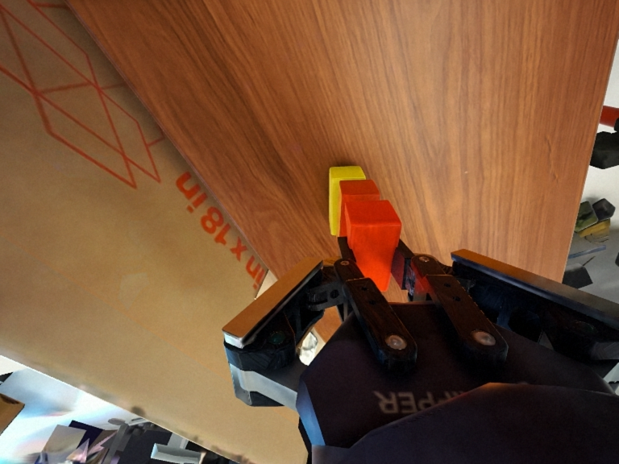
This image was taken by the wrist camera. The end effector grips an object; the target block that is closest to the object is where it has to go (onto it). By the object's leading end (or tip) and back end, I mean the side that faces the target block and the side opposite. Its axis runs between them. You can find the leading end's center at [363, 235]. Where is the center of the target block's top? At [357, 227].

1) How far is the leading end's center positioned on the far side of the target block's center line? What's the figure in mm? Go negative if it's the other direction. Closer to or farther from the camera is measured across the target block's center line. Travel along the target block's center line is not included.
-3.4

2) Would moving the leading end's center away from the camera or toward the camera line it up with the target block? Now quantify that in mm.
3.4 mm away

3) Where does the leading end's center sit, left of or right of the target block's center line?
Right

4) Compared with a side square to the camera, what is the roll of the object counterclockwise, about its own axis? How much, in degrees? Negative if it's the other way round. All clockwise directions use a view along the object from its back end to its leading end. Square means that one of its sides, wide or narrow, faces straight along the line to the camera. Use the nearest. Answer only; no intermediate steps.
-17

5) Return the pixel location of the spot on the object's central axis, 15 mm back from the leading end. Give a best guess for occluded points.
[366, 248]

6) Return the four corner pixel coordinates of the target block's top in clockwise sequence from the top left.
[341, 194], [381, 193], [371, 255], [338, 256]

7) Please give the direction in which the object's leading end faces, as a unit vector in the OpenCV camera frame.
[0.00, -0.59, 0.81]

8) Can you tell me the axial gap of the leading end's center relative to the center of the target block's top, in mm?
15.9

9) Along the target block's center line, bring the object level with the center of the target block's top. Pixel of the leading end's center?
[359, 223]

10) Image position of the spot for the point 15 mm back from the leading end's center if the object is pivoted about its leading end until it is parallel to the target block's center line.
[366, 248]

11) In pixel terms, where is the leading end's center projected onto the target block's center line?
[361, 239]
